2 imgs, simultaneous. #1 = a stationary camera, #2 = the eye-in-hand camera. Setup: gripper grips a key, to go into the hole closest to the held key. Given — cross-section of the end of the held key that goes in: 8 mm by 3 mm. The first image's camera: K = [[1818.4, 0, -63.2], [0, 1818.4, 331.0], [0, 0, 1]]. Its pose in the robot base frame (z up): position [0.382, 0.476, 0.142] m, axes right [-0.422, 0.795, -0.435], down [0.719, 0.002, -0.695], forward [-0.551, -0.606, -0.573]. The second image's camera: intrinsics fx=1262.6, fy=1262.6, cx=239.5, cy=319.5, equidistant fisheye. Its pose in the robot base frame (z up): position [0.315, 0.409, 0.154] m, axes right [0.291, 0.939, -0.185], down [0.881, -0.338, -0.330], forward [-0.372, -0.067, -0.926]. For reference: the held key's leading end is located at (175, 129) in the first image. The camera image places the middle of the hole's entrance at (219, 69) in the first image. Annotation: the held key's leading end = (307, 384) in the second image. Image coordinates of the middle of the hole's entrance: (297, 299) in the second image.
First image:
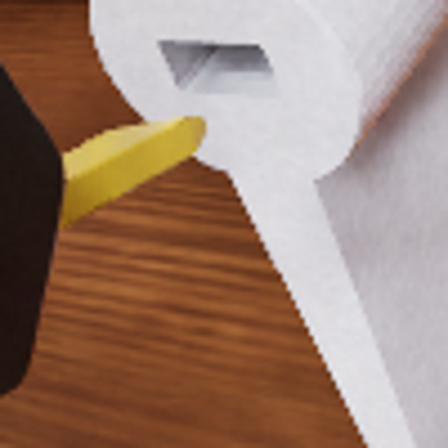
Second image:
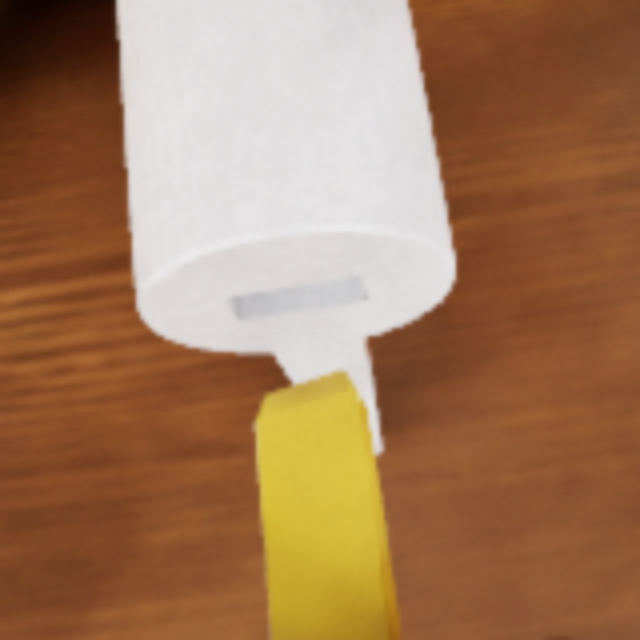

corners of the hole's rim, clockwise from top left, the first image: (155, 39), (262, 44), (285, 99), (179, 91)
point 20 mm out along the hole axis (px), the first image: (81, 243)
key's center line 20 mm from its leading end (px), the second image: (334, 618)
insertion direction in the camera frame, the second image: [-0.09, -0.93, 0.35]
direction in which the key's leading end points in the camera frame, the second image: [-0.05, -0.73, 0.68]
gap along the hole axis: 6.8 mm
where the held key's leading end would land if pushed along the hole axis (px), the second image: (297, 300)
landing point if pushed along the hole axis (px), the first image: (220, 72)
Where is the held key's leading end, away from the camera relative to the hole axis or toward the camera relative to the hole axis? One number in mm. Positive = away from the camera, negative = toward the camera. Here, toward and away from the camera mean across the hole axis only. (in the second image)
0.4
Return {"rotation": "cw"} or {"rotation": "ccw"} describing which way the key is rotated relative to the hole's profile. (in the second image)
{"rotation": "ccw"}
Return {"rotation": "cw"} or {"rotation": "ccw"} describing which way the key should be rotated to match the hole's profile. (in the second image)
{"rotation": "cw"}
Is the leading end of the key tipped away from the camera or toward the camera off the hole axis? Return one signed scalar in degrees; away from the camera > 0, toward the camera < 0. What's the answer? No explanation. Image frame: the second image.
23
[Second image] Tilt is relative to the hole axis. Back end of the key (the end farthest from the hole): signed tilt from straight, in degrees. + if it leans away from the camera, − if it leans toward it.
-23°
